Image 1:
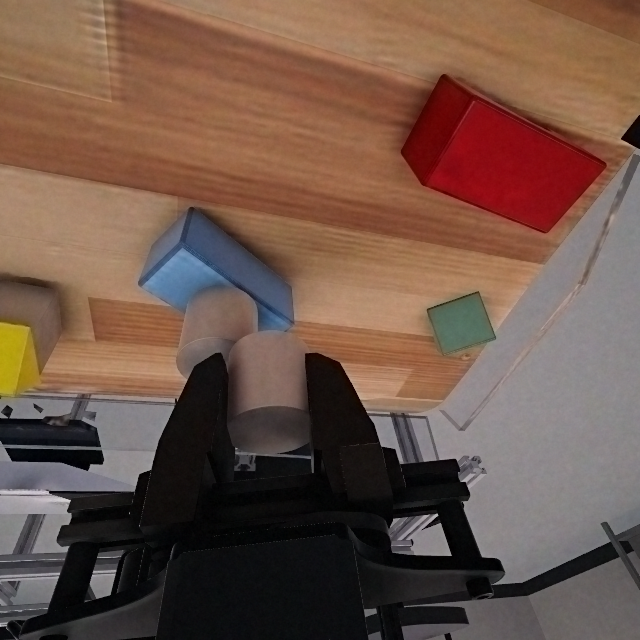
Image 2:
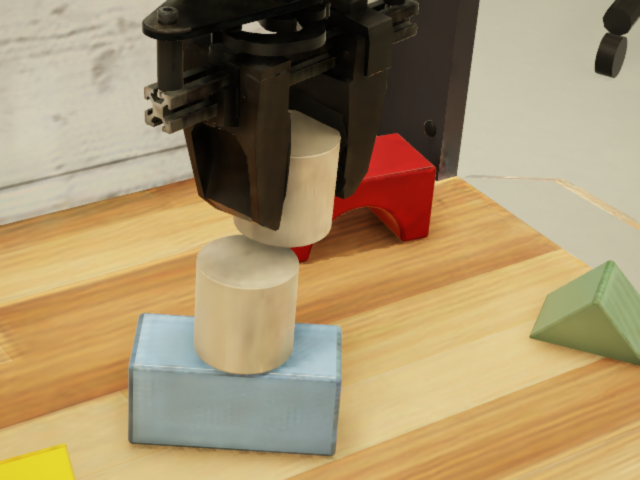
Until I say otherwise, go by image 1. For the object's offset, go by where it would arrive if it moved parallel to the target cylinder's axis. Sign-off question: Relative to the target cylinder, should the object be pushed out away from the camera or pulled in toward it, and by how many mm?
Out away from the camera, 7.9 mm
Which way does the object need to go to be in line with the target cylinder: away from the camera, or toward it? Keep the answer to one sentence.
It needs to go away from the camera.
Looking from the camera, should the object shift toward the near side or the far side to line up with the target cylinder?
Far side
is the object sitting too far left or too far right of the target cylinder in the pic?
too far right
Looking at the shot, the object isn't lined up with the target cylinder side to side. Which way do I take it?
Left
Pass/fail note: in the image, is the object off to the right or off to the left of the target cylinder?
Off to the right
